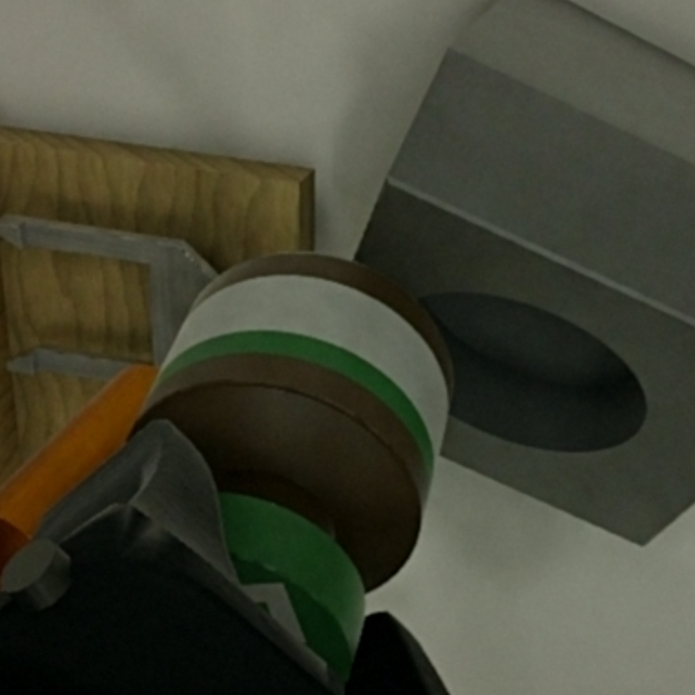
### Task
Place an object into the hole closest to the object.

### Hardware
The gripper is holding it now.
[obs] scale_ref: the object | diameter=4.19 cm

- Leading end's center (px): (320, 360)
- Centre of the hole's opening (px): (514, 377)
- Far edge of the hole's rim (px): (484, 432)
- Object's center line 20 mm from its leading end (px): (290, 444)
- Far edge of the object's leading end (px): (291, 453)
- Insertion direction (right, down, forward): [0.32, -0.81, 0.49]
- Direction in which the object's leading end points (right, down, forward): [0.13, -0.61, 0.78]
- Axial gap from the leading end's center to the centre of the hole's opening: 14.1 mm
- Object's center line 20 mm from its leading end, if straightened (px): (269, 470)
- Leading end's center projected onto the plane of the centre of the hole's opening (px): (354, 288)

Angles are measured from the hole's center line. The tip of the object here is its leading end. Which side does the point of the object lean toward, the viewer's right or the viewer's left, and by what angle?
The viewer's left, 5°

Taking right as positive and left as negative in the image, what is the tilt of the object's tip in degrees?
-5°

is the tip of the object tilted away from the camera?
yes

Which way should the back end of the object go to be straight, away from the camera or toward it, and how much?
Away from the camera, 23 degrees.

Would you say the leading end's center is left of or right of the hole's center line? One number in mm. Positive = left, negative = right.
+29.3

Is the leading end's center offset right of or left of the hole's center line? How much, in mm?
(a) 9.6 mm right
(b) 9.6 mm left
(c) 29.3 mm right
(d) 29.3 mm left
d

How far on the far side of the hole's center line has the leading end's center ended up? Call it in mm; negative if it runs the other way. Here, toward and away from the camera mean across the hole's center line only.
-5.9

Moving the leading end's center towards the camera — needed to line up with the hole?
No
